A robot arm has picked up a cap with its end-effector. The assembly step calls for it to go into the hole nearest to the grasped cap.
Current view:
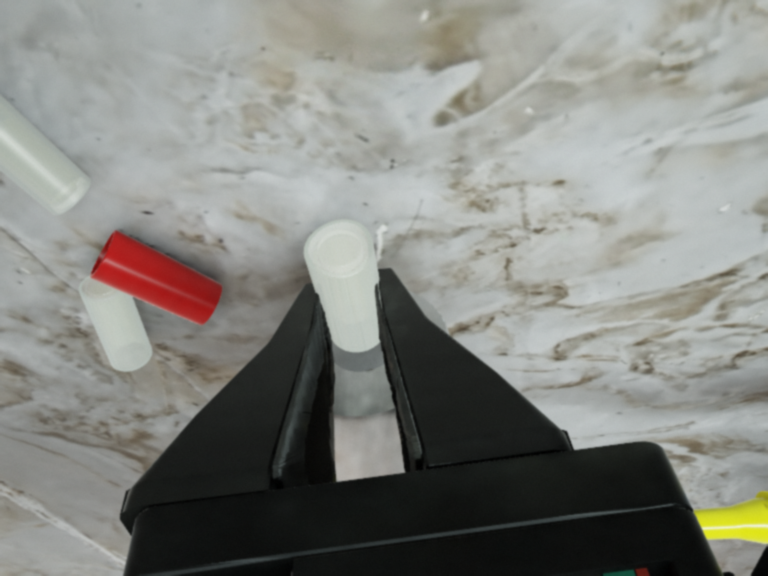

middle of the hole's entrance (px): (363, 344)
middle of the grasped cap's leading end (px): (357, 325)
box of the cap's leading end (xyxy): [328, 299, 386, 352]
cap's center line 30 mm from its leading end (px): (342, 263)
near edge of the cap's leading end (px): (363, 351)
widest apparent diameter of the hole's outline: 68 px
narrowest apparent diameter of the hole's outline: 51 px
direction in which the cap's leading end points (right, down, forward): [0.07, 0.50, 0.86]
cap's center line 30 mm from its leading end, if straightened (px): (336, 236)
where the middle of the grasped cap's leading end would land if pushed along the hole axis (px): (362, 345)

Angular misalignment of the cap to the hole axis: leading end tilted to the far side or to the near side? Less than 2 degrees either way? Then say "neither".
far side

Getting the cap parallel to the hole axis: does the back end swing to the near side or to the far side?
far side

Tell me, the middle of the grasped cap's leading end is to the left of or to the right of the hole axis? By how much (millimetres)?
left, 0.3 mm
